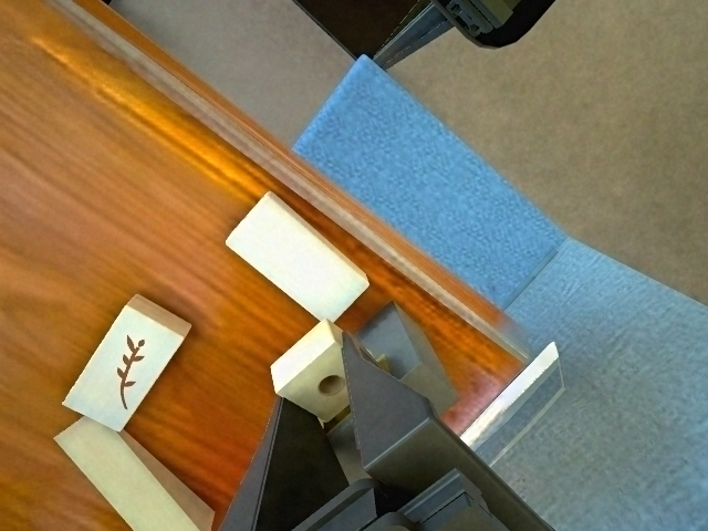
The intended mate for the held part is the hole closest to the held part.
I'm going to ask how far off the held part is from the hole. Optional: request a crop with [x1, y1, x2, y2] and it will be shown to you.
[270, 310, 450, 490]
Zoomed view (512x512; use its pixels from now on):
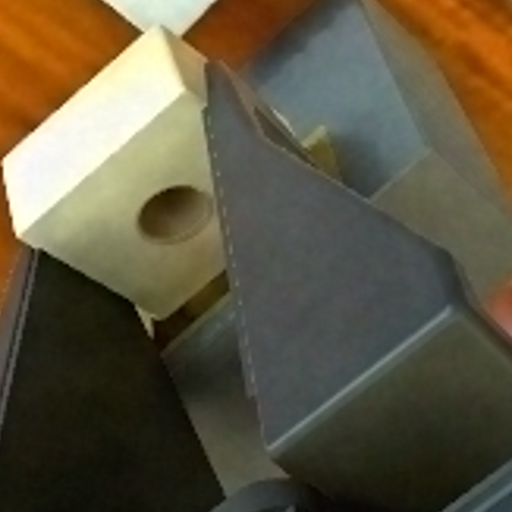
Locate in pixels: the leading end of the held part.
(227, 220)
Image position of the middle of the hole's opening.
(232, 248)
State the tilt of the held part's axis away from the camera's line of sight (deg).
48°
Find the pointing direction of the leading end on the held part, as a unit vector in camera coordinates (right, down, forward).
[0.62, 0.56, 0.55]
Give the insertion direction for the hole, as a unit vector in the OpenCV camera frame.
[0.68, 0.68, 0.28]
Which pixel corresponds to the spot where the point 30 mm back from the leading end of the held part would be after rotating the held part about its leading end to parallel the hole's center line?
(79, 90)
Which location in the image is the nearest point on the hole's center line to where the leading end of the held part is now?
(216, 234)
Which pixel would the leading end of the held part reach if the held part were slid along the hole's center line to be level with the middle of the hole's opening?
(243, 234)
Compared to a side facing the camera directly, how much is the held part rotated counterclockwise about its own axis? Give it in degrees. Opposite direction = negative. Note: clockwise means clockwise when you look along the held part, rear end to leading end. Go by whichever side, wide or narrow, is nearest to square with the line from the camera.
-26
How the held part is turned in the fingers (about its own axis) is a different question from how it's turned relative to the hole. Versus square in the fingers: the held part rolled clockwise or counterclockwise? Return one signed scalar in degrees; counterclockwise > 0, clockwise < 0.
1
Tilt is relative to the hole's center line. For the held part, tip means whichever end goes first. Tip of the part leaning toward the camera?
No
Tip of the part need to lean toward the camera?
Yes
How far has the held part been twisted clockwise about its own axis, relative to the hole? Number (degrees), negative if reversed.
1
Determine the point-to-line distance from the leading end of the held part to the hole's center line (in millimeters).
2.6 mm
